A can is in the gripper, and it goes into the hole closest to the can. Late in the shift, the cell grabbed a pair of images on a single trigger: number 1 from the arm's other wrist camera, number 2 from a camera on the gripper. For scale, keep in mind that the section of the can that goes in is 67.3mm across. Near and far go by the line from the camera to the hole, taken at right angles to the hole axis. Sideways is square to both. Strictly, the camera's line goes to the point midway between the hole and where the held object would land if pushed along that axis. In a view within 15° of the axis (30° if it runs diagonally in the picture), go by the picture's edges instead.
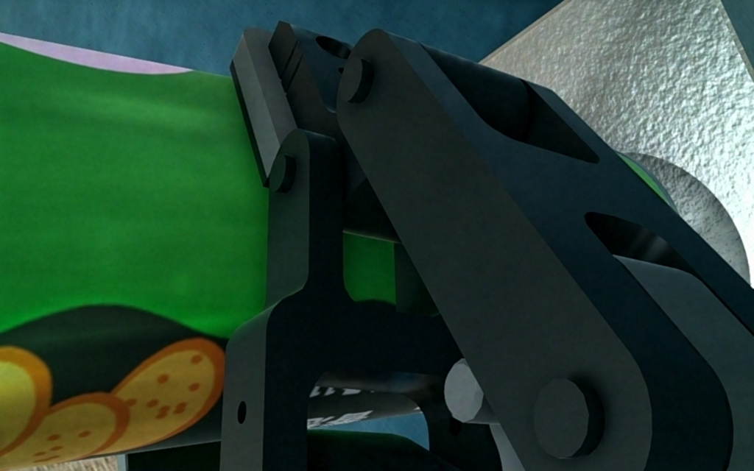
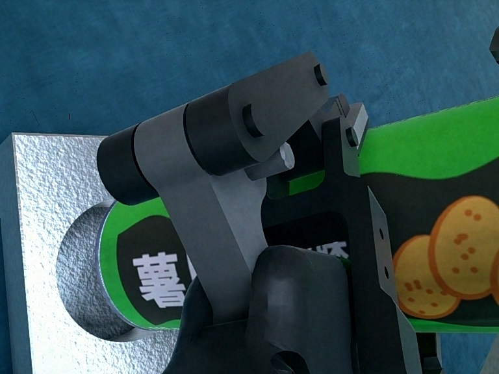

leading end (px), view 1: x=575, y=266
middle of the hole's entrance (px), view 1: x=626, y=272
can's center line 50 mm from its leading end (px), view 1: x=446, y=263
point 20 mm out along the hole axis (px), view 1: x=588, y=288
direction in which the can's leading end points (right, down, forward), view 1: [0.77, 0.04, 0.64]
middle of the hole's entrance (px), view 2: x=128, y=267
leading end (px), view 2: x=156, y=255
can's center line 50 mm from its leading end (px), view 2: x=238, y=245
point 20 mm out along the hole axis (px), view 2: x=147, y=265
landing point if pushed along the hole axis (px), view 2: x=140, y=258
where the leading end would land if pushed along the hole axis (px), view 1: x=607, y=254
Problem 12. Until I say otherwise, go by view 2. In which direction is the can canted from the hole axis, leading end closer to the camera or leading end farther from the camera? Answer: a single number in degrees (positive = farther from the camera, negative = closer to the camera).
-13
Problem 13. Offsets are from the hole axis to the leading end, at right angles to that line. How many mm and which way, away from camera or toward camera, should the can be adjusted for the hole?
6.7 mm toward the camera.
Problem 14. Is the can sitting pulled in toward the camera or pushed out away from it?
Pushed out away from the camera, 6.7 mm.
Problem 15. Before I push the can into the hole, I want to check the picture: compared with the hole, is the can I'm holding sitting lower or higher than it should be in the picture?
higher
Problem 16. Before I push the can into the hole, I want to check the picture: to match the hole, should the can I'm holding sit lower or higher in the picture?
lower
